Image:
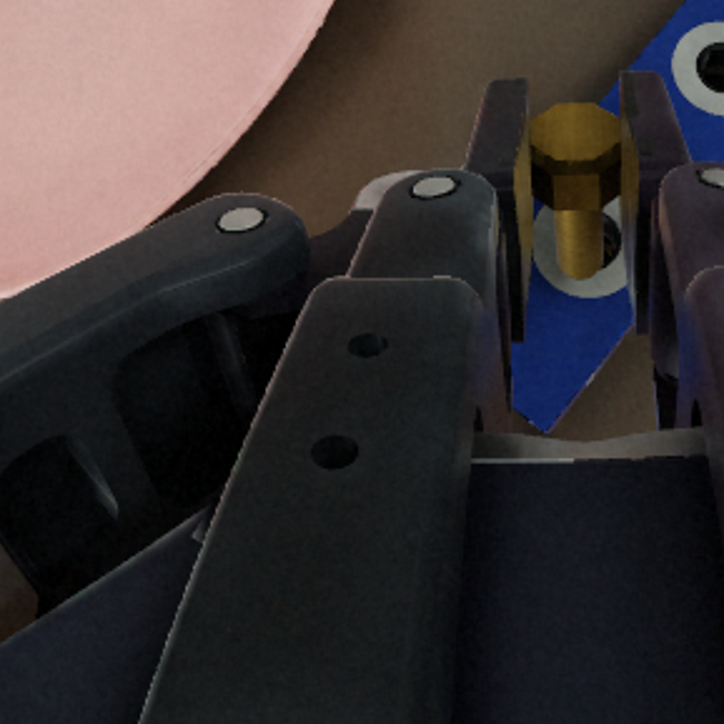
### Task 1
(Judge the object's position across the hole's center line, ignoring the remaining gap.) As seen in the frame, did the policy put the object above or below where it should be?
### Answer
Below
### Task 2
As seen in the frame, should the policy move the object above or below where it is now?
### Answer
Above
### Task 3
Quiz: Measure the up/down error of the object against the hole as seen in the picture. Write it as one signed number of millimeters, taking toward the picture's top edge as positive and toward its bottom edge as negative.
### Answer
-5.6 mm
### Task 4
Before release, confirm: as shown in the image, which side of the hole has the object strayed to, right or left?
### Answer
Left
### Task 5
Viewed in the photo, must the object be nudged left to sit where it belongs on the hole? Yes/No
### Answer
No
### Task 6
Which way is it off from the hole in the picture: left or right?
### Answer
Left
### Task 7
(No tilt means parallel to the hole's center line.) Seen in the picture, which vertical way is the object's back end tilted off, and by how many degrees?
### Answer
Up, 28°
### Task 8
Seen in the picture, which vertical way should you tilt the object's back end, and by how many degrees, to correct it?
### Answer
Down, 28°
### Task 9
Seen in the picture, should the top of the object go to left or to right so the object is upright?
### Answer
right
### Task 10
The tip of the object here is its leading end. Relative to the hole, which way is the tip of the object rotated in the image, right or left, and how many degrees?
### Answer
Right, 2 degrees
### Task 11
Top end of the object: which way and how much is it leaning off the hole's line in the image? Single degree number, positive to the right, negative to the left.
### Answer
-2°
